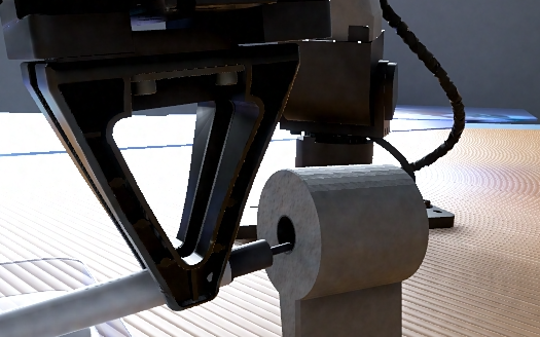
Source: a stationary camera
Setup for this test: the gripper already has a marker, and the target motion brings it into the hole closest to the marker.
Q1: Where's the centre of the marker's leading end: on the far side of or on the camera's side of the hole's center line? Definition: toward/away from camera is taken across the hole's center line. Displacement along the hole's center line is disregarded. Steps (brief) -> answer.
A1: Leading end at (291, 245), hole at (285, 234)
Gap along the axis ≈ 0.6 mm
Pushed straight in, it lands at (293, 245)
Its miss has a component of 5.9 px towards the camera
Scale that way ≈ 1.46 px/mm
Offset = 5.9 / 1.46 = 4.0 mm
Final answer: camera's side
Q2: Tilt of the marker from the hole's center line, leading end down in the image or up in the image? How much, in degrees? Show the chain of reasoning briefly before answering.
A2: Leading end at (291, 245)
50 mm back along its center line: (141, 290)
If it were straight, that would be at (140, 265)
The difference has a component of 25.4 px down in the image
At about 3.52 px/mm, that's 25.4 / 3.52 = 7.2 mm
Its rear end leans asin(7.2 / 50) = 8° that way, so its leading end points up in the image
Final answer: 8° up
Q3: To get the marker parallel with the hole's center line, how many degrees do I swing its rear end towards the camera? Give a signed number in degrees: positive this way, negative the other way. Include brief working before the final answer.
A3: If it were straight, the marker would be seen about 61° from end-on
It's seen about 64° from end-on
Its rear end leans 64 - 61 = 3° away from the camera, so its leading end points towards the camera
Final answer: +3
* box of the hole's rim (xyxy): [277, 216, 295, 252]
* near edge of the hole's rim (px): (294, 233)
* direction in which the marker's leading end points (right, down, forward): [0.84, -0.19, 0.50]
